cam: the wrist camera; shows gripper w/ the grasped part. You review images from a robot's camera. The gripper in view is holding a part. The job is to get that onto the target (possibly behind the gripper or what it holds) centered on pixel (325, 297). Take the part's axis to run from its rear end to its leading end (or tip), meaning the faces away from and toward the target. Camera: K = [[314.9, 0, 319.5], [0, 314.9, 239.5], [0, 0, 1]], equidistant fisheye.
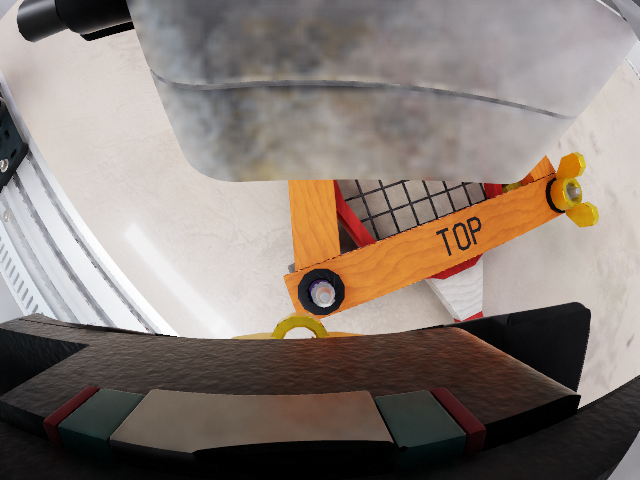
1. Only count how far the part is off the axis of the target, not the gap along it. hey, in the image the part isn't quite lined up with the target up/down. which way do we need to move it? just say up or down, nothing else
up
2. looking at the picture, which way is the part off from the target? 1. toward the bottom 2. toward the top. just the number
1
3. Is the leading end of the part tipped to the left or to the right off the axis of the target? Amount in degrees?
Hard to tell from this view: somewhere between 24 degrees left and 12 degrees right. A closer look or another angle would help.
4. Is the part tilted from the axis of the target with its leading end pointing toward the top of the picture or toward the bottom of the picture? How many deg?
Unclear from this view: somewhere between 17 degrees up and 19 degrees down. A closer look or another angle would help.
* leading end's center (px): (300, 338)
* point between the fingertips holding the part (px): (301, 357)
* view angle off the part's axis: 10 degrees
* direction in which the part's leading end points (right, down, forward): [-0.07, 0.13, 0.99]
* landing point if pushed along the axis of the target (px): (300, 327)
